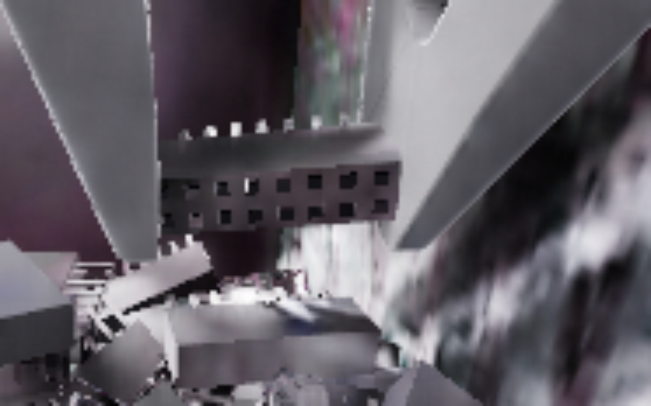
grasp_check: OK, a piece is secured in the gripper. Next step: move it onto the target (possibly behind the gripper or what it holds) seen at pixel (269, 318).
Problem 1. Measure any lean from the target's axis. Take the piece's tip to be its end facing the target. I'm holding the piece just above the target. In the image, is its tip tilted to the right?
Yes

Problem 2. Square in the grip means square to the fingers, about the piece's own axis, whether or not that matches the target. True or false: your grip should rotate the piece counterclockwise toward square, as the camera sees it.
True

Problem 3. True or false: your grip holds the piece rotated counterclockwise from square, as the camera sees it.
False

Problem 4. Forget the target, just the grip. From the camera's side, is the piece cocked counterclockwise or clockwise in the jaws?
clockwise

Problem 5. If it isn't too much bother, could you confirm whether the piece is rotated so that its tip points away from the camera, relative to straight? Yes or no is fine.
Yes

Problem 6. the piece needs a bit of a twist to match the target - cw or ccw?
ccw
